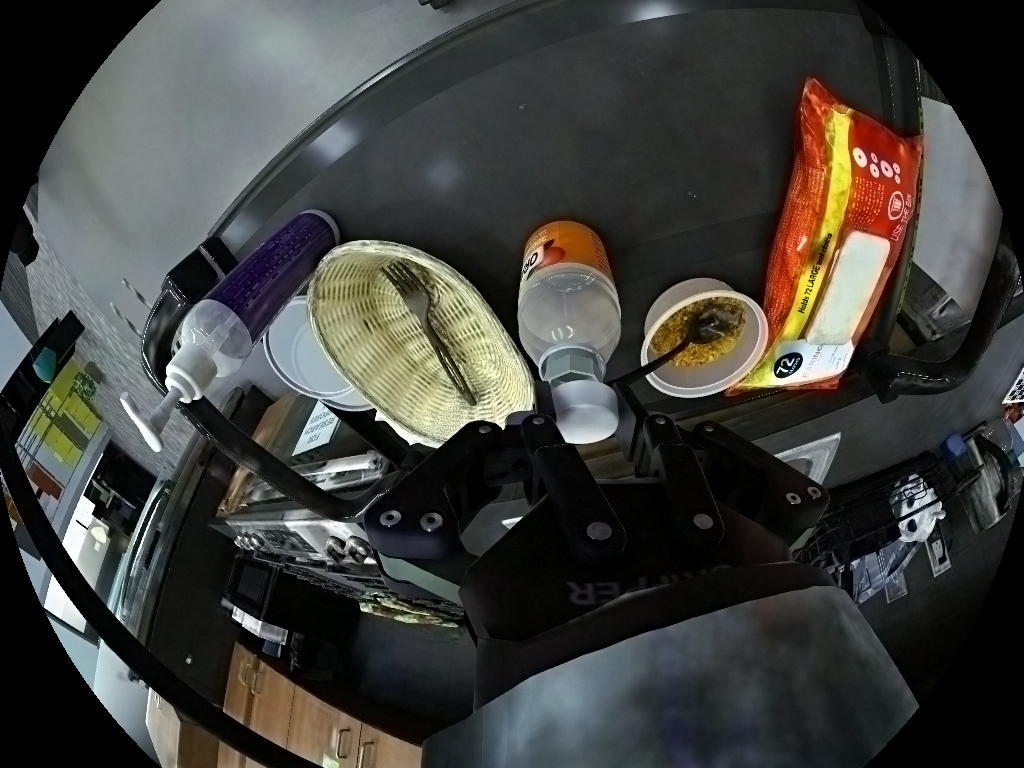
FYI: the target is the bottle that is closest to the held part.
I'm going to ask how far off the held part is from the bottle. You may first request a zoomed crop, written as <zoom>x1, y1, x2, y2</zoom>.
<zoom>520, 370, 640, 490</zoom>
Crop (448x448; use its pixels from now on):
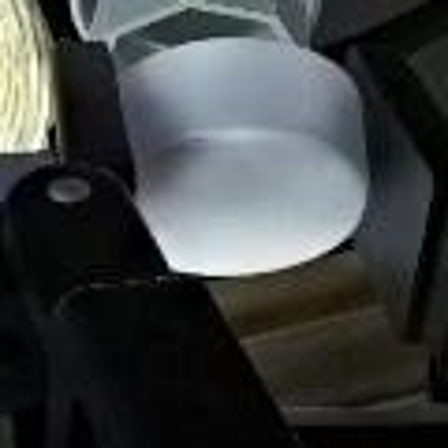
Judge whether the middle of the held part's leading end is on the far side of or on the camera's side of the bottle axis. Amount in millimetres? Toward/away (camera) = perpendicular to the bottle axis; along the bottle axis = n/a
far side, 4.1 mm
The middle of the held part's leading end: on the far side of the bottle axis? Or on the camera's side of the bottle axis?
far side
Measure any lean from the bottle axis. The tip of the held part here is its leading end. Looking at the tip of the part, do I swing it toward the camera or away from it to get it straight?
Away
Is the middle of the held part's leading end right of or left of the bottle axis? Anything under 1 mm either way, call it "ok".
right
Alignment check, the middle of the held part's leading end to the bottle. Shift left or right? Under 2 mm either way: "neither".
left
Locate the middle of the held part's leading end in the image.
[229, 119]
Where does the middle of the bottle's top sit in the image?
[200, 80]
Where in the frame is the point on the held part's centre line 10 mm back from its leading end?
[232, 186]
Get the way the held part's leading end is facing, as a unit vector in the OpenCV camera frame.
[0.07, -0.79, 0.60]
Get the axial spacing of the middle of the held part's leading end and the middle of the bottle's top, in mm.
3.2 mm
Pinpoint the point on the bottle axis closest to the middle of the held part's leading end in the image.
[201, 100]
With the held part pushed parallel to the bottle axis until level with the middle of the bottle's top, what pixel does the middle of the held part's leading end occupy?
[227, 100]
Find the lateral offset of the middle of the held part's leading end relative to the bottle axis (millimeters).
5.2 mm
